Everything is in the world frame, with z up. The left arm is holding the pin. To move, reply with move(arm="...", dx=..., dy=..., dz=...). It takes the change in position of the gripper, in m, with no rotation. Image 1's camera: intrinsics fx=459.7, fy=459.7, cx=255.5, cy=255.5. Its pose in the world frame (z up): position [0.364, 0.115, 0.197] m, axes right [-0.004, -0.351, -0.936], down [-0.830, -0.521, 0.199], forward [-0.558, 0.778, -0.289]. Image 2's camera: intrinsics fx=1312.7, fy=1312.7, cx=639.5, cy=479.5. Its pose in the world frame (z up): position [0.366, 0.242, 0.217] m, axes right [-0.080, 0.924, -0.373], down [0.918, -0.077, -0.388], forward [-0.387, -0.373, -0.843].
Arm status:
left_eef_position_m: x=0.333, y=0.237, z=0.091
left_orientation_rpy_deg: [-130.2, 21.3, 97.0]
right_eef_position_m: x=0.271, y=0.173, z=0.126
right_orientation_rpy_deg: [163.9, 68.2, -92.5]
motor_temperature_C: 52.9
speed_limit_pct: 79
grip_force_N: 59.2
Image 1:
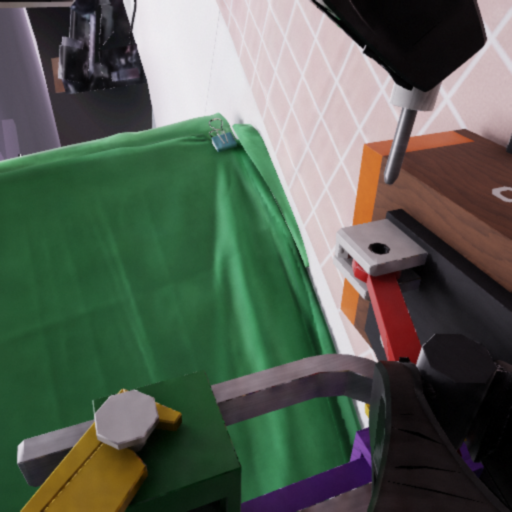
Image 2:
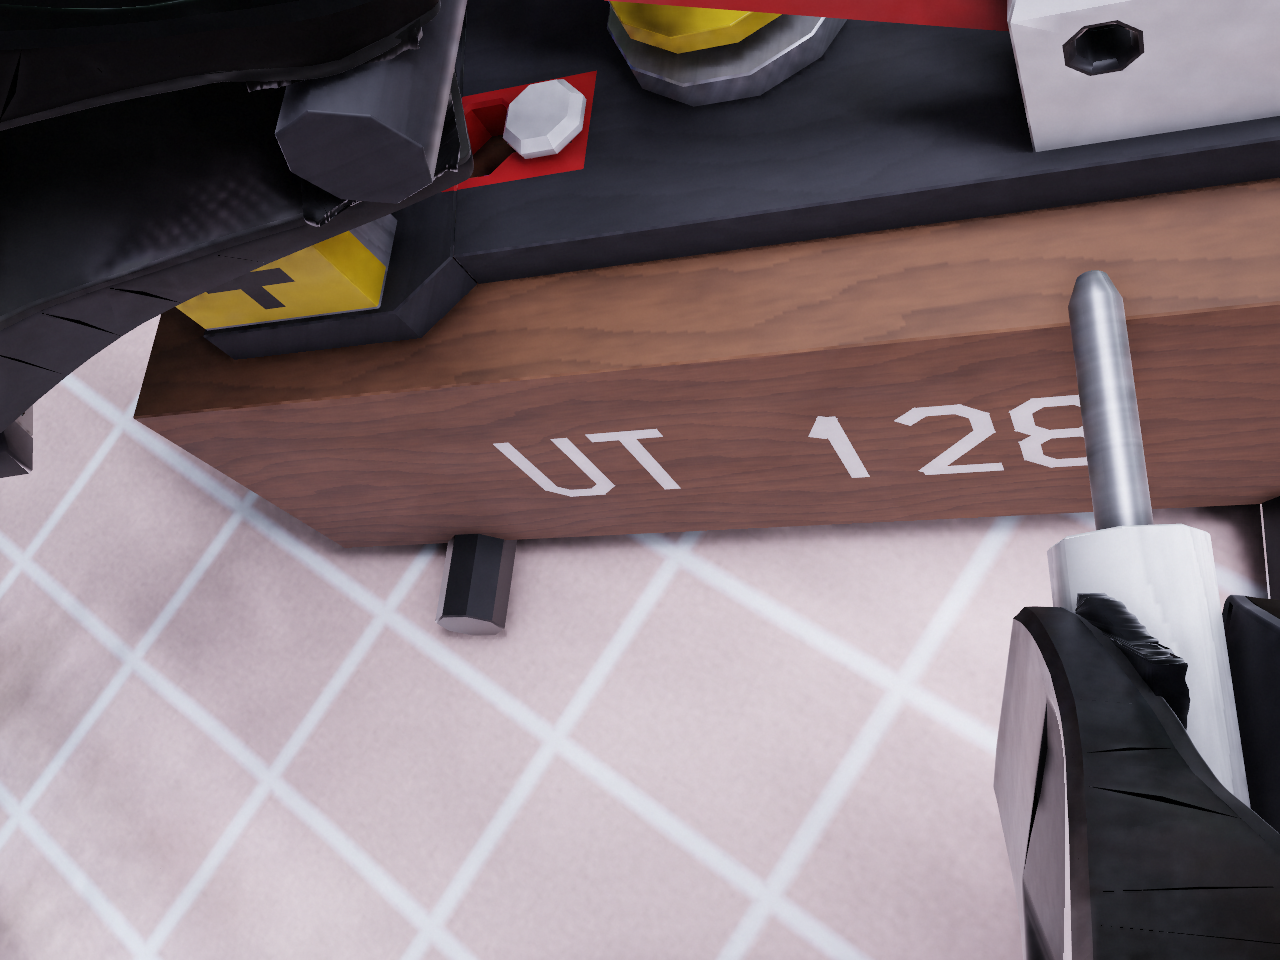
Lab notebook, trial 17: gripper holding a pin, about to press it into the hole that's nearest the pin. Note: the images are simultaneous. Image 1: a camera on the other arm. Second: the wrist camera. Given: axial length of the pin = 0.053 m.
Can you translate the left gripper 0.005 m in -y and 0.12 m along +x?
move(arm="left", dx=0.120, dy=-0.005, dz=0.000)
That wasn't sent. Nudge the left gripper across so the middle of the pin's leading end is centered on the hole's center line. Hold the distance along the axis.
move(arm="left", dx=0.000, dy=0.002, dz=-0.003)
